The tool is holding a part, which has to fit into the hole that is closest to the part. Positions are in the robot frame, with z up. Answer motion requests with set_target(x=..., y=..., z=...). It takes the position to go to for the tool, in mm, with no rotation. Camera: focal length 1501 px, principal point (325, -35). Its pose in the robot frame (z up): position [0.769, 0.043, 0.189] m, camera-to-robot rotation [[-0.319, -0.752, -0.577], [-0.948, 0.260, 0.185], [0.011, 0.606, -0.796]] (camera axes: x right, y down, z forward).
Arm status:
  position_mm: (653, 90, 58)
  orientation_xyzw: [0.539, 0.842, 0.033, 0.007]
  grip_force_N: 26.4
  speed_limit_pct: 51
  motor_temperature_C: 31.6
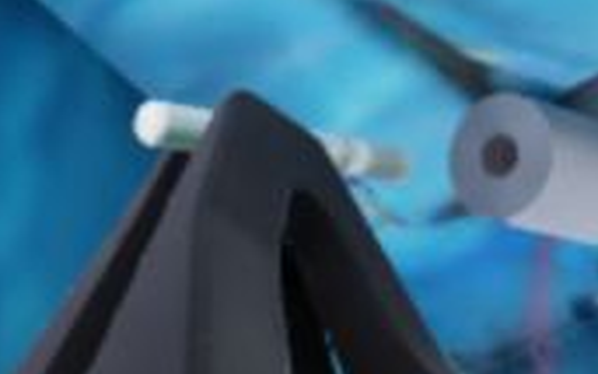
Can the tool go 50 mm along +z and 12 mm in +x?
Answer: set_target(x=665, y=90, z=108)
